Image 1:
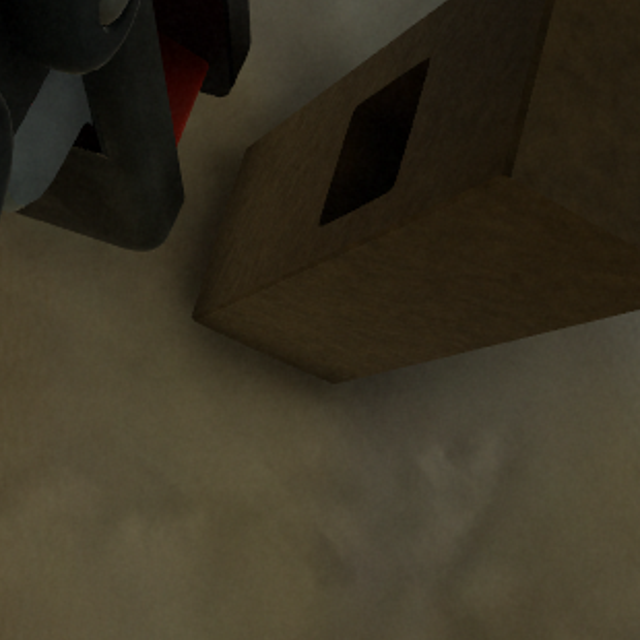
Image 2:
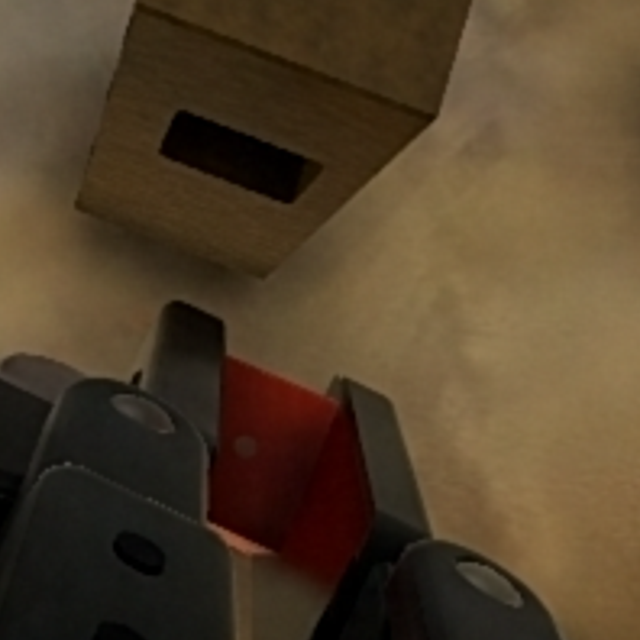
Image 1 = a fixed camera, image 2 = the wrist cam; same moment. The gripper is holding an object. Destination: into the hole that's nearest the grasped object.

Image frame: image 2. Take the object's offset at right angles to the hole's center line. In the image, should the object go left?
Yes

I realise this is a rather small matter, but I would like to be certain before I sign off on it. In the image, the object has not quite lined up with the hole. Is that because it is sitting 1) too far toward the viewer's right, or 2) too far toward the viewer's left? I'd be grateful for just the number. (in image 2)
1

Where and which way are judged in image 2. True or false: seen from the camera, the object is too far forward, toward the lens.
False

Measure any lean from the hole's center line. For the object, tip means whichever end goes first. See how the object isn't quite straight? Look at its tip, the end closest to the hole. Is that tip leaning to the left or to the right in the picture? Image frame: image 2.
Right
